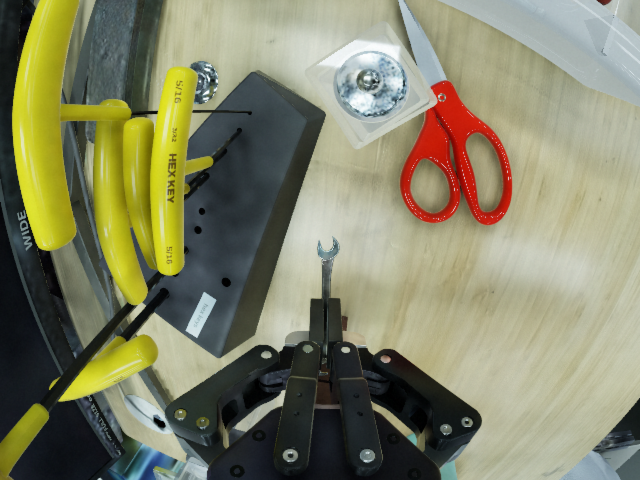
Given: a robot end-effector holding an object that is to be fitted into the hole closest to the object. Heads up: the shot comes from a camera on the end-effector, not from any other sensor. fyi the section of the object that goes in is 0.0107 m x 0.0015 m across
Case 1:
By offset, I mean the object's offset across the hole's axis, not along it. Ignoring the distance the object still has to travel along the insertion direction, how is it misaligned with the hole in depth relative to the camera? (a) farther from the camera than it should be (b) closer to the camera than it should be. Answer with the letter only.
a

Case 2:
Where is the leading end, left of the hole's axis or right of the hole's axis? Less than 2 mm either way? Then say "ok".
left

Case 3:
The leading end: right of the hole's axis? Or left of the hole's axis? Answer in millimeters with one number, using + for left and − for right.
3.0

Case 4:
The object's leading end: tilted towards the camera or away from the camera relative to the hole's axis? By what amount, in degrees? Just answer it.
14° towards

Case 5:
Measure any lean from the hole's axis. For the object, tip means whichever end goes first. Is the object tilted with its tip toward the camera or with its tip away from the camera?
It's tilted 14° with its tip toward the camera.

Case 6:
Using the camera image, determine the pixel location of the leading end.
(321, 375)

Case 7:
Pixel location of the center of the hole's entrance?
(325, 381)

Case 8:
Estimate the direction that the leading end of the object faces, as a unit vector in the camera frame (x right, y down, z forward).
[-0.05, 0.98, 0.18]

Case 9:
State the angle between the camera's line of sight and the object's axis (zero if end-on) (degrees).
56

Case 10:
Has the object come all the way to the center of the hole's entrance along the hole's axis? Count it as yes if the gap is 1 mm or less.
yes

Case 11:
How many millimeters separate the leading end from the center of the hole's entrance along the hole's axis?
0.8 mm

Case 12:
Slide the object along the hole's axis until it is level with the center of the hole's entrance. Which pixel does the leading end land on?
(321, 376)

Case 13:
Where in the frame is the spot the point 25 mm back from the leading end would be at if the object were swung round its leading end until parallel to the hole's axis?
(323, 347)

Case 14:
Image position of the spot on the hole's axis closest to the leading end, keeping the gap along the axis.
(325, 380)
